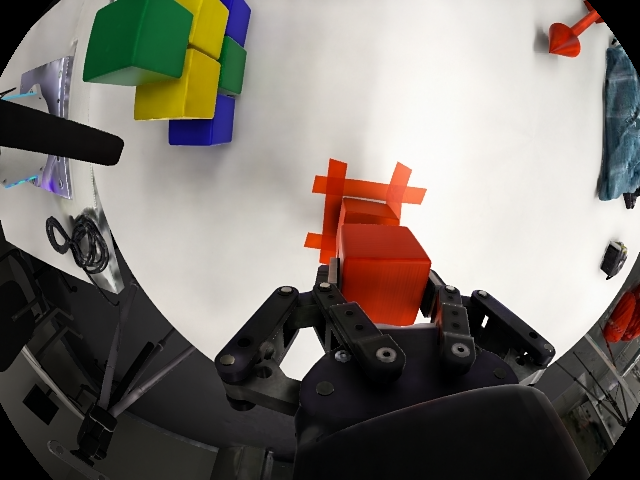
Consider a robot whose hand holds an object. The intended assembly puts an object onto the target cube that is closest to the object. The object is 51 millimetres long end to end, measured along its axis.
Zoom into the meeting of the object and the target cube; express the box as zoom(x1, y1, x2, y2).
zoom(290, 150, 470, 330)
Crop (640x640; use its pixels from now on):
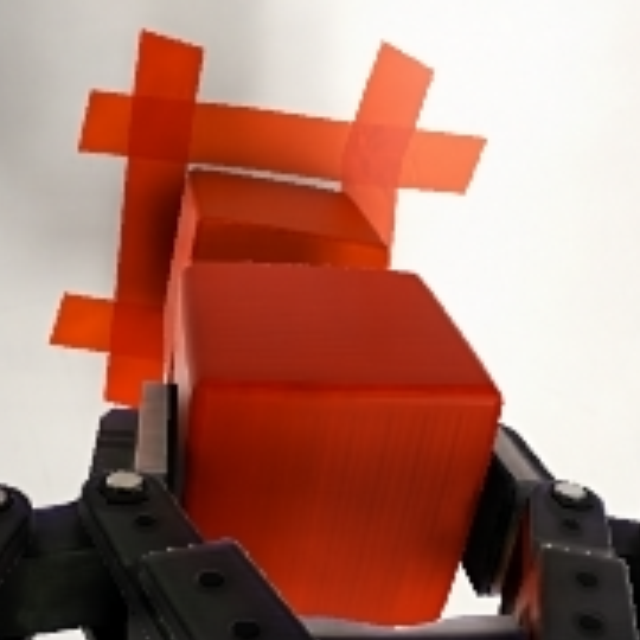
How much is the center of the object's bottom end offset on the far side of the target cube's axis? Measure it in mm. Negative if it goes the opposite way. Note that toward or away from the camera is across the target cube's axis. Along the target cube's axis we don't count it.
-5.6
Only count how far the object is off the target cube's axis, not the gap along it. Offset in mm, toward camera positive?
5.6 mm
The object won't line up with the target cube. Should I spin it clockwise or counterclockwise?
Spin it 7° clockwise.
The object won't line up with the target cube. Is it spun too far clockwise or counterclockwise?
It's spun 7° too far counterclockwise.
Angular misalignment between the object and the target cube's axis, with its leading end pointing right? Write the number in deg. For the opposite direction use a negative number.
0
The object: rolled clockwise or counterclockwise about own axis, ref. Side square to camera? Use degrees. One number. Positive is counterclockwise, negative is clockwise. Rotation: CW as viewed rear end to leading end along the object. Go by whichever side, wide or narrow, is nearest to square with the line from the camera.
-20
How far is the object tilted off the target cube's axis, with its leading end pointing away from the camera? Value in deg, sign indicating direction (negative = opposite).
0
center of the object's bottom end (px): (292, 374)
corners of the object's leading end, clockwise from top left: (180, 257), (424, 268), (385, 475), (167, 470)
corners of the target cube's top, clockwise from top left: (197, 216), (394, 247), (346, 421), (164, 397)
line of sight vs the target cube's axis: 26 degrees
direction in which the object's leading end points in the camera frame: [0.06, -0.42, 0.91]
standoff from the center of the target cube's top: 36.5 mm
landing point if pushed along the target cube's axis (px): (271, 305)
